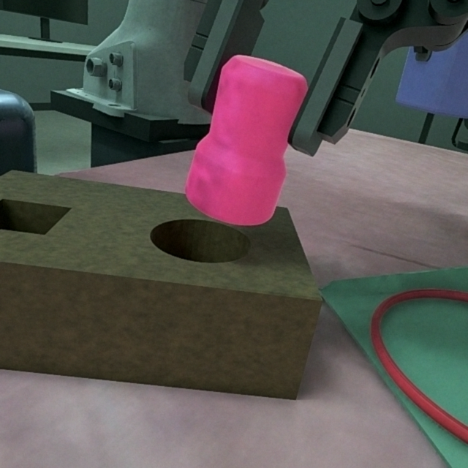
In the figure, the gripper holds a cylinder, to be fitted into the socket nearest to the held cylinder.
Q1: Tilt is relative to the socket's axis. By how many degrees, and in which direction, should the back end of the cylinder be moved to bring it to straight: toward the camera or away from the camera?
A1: 6°, away from the camera

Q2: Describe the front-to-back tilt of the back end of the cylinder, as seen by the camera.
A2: Leaning toward the camera

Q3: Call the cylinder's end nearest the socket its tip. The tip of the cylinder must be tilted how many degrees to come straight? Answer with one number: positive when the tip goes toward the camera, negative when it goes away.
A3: +6°

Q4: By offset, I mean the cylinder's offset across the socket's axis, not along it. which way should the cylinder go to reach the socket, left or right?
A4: left

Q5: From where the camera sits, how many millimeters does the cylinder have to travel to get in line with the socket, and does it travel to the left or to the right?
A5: 8.1 mm, to the left

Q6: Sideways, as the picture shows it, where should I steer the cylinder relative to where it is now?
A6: Further left

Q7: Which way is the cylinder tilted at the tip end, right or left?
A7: Left

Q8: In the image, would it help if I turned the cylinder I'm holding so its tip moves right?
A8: Yes

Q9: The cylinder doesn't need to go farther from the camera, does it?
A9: Yes, it does.
